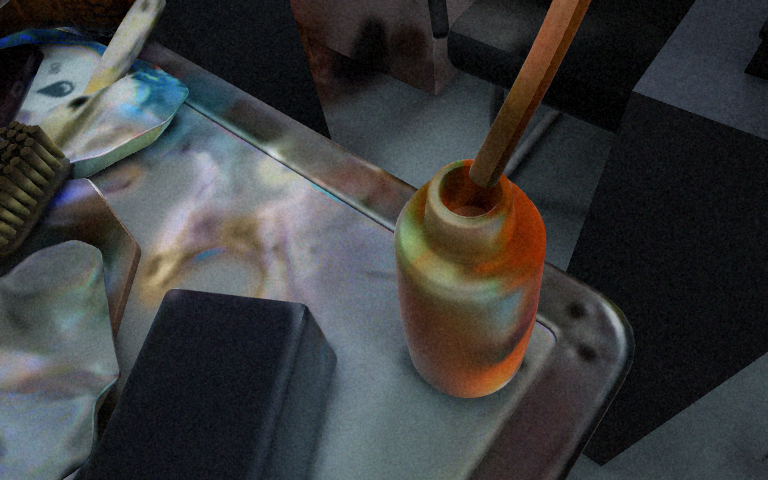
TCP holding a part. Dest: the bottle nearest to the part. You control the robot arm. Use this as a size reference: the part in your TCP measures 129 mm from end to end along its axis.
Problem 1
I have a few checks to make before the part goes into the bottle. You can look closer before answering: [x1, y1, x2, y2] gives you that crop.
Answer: [350, 60, 560, 270]
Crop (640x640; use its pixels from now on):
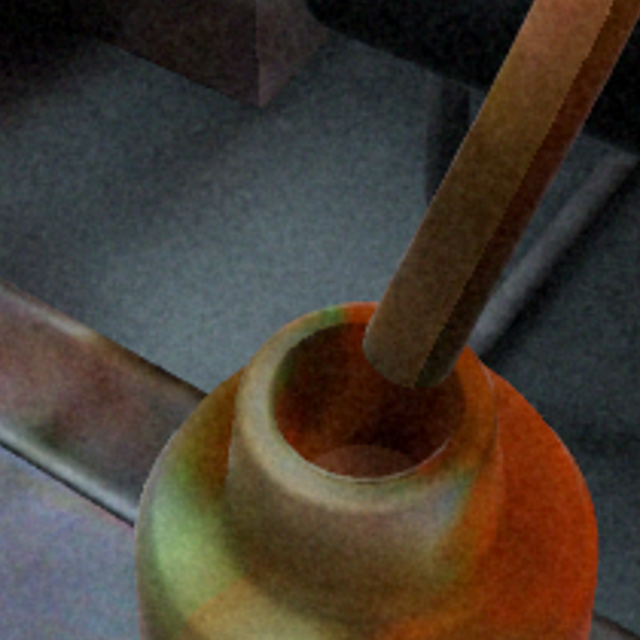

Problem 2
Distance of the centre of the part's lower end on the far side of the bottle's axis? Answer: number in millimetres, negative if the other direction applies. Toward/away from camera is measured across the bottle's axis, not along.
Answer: -1.7

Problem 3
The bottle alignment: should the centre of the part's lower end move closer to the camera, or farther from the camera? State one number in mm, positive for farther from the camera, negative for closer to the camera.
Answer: 1.7

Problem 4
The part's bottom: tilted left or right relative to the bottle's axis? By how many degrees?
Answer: left, 14°

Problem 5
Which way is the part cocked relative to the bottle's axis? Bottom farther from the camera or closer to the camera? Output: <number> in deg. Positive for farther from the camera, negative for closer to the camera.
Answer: -9

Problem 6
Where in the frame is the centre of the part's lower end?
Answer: [404, 361]

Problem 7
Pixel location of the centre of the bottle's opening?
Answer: [365, 399]

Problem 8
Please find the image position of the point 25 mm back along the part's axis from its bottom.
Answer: [520, 73]

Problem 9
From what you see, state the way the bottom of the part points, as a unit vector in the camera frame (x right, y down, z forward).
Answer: [-0.14, 0.62, 0.77]

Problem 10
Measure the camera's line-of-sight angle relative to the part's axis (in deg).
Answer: 49°

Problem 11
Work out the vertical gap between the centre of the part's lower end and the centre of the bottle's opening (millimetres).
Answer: 7.0 mm

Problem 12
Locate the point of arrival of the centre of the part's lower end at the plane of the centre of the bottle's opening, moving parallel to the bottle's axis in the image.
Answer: [401, 417]

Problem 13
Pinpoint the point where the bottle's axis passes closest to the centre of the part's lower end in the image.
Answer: [366, 342]
